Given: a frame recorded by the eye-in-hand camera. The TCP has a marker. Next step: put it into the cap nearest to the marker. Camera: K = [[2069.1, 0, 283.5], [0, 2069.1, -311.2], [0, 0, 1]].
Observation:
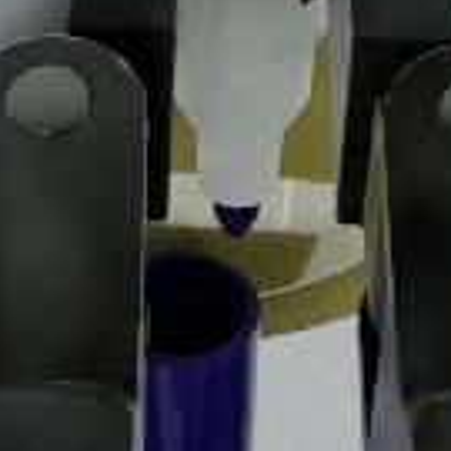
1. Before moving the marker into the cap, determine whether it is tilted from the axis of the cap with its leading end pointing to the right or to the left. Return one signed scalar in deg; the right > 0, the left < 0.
0
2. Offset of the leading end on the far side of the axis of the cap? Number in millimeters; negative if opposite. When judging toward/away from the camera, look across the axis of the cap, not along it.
-2.7
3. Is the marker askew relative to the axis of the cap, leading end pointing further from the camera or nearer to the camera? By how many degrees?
further, 7°
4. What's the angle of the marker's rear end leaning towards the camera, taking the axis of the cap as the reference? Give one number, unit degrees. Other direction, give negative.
7
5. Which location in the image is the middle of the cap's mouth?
(180, 306)
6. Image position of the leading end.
(235, 234)
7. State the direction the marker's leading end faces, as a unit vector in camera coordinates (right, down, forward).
[-0.04, 0.83, 0.55]
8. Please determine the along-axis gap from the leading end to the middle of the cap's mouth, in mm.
11.6 mm
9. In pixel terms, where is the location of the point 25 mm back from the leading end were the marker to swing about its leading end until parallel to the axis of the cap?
(240, 15)
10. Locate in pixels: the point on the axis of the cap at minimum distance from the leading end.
(180, 213)
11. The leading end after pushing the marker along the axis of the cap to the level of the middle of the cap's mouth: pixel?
(233, 327)
